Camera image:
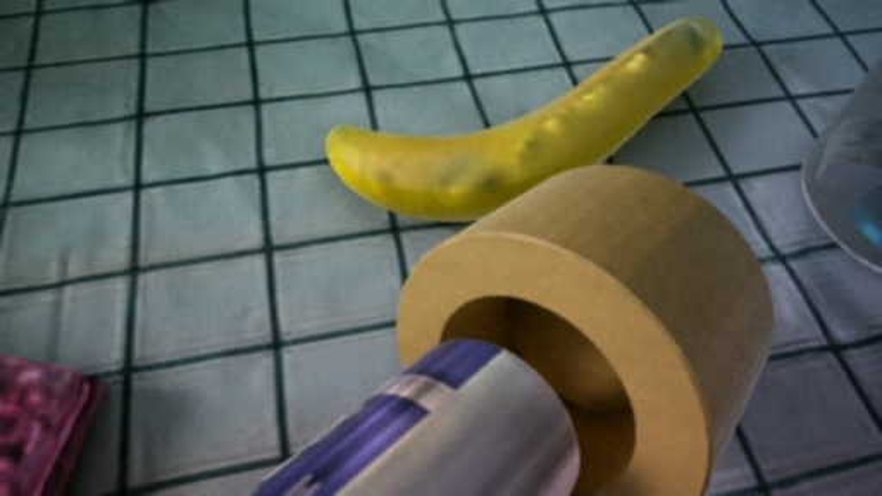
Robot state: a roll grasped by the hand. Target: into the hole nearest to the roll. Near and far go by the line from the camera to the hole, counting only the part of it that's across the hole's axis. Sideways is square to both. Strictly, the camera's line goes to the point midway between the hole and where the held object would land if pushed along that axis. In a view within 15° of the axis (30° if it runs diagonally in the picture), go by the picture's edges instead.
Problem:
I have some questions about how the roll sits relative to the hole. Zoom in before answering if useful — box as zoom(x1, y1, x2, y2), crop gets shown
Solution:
zoom(350, 106, 740, 496)
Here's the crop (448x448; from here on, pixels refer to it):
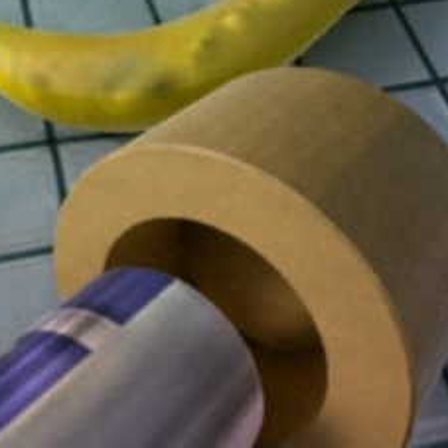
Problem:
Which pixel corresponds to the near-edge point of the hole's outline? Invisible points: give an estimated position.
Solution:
(270, 263)
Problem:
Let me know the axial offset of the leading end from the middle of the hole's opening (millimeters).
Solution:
0
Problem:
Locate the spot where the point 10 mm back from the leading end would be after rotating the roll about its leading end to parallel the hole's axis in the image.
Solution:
(140, 389)
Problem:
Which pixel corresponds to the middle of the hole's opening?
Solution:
(203, 333)
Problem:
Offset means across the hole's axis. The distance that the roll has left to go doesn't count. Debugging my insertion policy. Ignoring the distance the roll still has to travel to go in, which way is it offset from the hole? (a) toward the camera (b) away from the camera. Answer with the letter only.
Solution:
b
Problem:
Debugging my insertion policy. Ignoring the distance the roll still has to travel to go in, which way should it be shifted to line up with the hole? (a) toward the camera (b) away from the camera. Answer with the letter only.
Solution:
a
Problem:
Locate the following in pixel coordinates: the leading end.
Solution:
(172, 355)
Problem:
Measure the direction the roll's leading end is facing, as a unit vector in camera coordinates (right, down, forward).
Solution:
[0.62, -0.38, 0.68]
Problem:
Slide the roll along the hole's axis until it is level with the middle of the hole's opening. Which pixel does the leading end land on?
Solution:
(173, 353)
